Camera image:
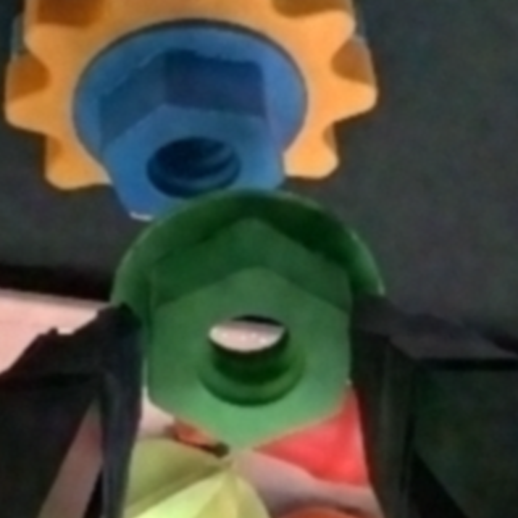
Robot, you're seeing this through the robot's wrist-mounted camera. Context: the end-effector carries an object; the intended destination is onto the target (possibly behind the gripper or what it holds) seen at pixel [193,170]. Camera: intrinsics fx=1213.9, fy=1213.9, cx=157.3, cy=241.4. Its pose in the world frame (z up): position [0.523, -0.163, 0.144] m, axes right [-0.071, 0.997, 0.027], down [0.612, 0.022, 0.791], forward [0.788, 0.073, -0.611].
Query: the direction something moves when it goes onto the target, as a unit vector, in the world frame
[0.00, 0.00, -1.00]

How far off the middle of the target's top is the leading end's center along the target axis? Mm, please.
23.9 mm

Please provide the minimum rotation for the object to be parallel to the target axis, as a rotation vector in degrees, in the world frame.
[-5, 23, 0]

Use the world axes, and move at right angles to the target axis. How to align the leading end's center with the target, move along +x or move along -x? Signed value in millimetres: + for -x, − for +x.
-1.2

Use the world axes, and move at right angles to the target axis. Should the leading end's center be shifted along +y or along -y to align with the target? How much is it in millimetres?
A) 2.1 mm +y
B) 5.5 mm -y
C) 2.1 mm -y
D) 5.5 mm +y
B

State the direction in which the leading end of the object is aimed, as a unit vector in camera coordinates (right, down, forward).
[0.03, -0.49, 0.87]

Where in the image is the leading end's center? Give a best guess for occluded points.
(246, 306)

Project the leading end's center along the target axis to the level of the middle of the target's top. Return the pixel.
(233, 165)

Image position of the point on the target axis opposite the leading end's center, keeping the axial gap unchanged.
(202, 310)

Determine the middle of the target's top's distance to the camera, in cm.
17.0 cm

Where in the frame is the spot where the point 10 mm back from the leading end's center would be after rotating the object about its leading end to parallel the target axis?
(251, 373)

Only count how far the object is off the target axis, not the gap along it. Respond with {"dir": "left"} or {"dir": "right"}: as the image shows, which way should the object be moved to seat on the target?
{"dir": "left"}

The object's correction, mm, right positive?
-5.6 mm

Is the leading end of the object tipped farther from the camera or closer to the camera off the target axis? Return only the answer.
farther

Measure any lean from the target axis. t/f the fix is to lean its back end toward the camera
false
